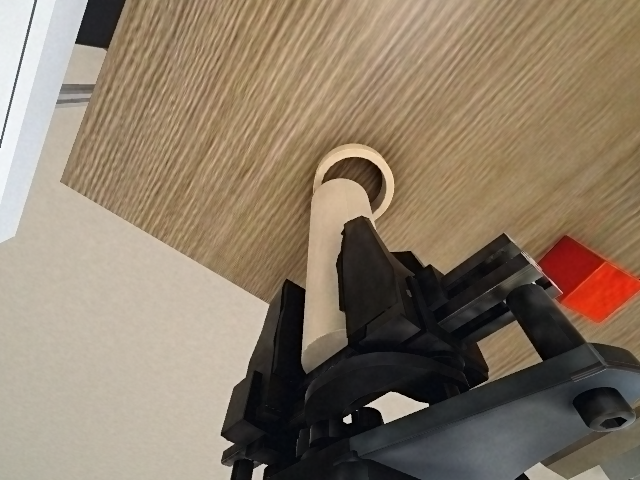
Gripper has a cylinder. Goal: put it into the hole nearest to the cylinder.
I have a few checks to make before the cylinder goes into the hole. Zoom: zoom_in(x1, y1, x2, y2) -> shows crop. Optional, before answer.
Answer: zoom_in(270, 130, 420, 280)
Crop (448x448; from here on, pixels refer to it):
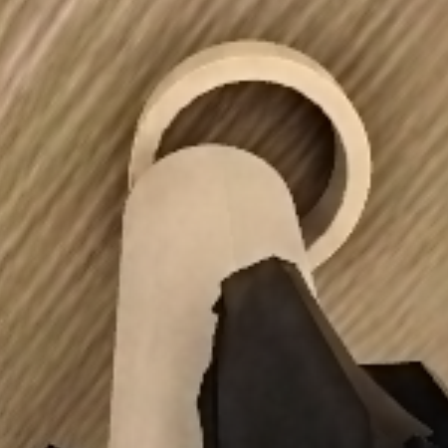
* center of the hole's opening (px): (249, 178)
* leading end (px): (208, 223)
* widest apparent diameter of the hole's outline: 196 px
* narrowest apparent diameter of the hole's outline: 185 px
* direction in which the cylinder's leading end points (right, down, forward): [0.01, -0.57, 0.82]
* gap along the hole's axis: 2.9 mm
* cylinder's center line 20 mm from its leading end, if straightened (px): (210, 268)
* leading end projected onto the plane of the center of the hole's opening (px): (208, 217)
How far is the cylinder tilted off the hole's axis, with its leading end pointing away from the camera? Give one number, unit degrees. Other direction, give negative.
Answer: -9
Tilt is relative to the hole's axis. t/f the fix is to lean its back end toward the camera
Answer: true
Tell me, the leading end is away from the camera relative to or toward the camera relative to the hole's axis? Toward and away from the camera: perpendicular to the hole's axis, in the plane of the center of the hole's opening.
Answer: away
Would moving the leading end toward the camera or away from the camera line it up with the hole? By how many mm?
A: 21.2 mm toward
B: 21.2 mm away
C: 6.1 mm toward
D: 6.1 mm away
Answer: C
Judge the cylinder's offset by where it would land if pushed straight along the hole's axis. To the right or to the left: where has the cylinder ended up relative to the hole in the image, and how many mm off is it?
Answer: To the left, 7.6 mm
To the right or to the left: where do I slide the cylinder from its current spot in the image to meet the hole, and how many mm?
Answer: To the right, 7.6 mm
